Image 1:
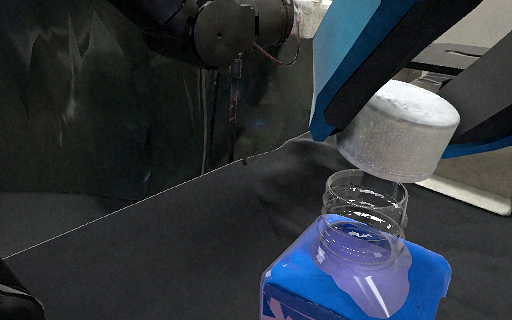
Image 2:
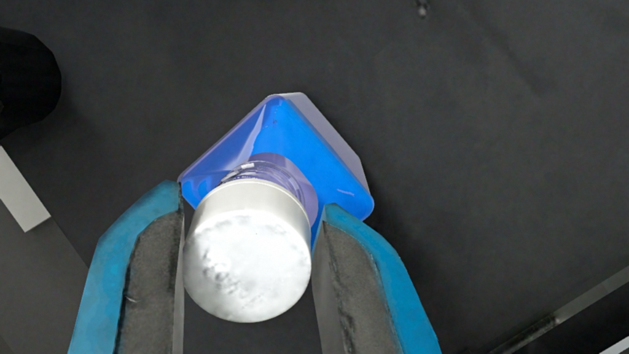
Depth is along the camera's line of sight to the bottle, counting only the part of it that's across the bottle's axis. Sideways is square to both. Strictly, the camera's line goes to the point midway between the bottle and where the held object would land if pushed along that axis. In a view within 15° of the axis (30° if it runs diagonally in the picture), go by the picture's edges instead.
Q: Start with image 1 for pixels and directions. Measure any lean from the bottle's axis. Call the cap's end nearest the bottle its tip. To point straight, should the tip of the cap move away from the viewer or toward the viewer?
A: toward
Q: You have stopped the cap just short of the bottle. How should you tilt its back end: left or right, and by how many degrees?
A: Left, 11°
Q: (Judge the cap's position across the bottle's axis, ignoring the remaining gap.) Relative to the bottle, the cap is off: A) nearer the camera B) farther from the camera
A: B
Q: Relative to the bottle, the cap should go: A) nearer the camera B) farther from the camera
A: A
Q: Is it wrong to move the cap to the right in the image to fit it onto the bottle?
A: Yes
